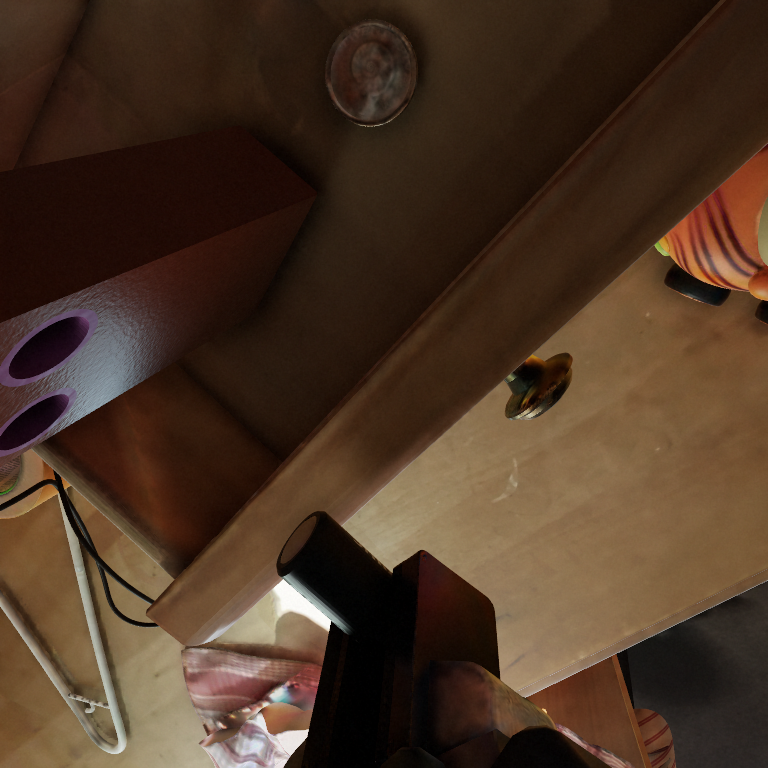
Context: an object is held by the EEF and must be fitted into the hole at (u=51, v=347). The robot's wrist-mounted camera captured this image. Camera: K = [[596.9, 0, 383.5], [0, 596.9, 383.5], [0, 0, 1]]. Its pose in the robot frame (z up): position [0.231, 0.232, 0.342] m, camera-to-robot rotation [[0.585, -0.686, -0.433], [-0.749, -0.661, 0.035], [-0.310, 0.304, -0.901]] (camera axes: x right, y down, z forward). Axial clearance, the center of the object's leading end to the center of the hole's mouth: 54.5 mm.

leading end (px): [297, 538]
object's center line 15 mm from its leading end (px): [355, 586]
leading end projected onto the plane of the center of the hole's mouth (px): [81, 345]
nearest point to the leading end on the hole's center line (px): [283, 556]
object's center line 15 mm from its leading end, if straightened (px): [358, 592]

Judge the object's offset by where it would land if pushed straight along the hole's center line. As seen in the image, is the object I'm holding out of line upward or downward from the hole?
upward

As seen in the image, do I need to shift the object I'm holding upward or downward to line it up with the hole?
downward

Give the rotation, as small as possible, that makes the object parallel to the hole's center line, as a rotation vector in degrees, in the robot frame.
[-13, 0, 9]

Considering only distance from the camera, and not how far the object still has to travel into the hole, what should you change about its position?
Move it closer to the camera

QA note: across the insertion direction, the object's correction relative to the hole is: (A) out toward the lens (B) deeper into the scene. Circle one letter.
A

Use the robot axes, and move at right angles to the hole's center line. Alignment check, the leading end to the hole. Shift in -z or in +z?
+z

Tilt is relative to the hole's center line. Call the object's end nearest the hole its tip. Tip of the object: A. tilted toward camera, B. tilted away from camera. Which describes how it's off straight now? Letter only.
A

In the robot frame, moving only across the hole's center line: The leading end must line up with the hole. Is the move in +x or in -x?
+x
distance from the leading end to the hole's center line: 8.3 mm
